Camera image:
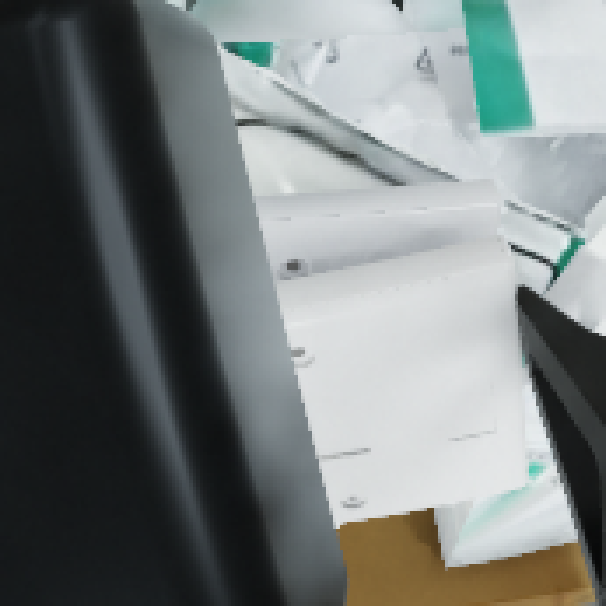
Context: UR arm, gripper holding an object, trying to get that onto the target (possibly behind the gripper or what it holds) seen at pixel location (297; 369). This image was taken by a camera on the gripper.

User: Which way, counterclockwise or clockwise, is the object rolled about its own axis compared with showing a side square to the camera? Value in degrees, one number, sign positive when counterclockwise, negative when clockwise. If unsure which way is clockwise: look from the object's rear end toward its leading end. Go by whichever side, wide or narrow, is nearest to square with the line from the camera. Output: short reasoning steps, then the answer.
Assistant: Across its leading end, its midline runs from (144, 434) to (517, 368)
Square to the camera, that would run from (136, 418) to (516, 386)
So it's rolled about 9° counterclockwise
Answer: 9

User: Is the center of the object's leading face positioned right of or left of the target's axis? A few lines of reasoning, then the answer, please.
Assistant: Leading end at (327, 408), target at (297, 369)
Gap along the axis ≈ 7.0 mm
Pushed straight on, it lands at (322, 385)
Its miss has a component of 22.0 px right
Scale that way ≈ 4.32 px/mm
Offset = 22.0 / 4.32 = 5.1 mm
Answer: right

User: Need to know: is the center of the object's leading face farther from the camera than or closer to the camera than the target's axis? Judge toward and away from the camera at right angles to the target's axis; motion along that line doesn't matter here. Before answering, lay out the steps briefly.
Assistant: Leading end at (327, 408), target at (297, 369)
Gap along the axis ≈ 7.0 mm
Pushed straight on, it lands at (322, 385)
Its miss has a component of 19.4 px farther from the camera
Scale that way ≈ 2.73 px/mm
Offset = 19.4 / 2.73 = 7.1 mm
Answer: farther

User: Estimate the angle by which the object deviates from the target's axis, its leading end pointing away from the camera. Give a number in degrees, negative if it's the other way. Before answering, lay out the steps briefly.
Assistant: If it were straight, the object would be seen about 52° from end-on
It's seen about 55° from end-on
Its rear end leans 55 - 52 = 3° farther from the camera, so its leading end points closer to the camera
Answer: -3

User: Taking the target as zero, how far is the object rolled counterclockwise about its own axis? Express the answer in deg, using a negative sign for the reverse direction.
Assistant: 13

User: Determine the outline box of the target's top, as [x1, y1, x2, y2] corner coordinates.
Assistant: [82, 207, 503, 484]

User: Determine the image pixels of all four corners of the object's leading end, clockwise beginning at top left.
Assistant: (70, 317), (506, 232), (523, 463), (201, 518)

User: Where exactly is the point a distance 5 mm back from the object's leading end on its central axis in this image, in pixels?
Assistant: (328, 425)
